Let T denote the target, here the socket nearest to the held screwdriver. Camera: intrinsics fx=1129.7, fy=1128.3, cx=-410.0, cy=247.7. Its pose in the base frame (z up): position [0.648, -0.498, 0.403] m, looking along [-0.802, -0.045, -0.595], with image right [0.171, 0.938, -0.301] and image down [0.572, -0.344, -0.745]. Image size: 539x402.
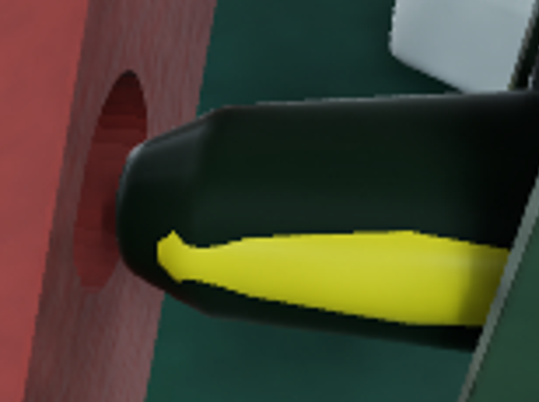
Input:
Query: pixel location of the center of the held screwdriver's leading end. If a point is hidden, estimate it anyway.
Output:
[122, 208]

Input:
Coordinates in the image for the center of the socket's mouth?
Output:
[112, 184]

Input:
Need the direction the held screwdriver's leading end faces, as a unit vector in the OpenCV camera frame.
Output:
[-0.75, -0.07, 0.66]

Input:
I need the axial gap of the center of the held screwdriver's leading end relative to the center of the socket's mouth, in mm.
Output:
1

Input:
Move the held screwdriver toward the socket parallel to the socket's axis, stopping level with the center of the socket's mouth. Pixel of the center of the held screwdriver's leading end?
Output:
[111, 206]

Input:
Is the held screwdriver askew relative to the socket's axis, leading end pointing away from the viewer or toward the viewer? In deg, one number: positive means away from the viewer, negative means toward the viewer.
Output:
3.6

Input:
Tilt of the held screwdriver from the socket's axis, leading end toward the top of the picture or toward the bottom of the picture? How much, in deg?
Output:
5.5° down

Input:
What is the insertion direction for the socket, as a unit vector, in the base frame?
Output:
[-0.71, -0.70, 0.00]

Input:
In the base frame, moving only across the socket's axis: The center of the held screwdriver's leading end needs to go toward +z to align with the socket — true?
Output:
Yes

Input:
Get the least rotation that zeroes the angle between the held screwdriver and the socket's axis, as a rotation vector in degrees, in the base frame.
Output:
[-5, 5, -1]

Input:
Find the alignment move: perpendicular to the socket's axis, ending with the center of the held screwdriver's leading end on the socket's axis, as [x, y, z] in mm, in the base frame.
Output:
[-0.4, 0.4, 2.8]
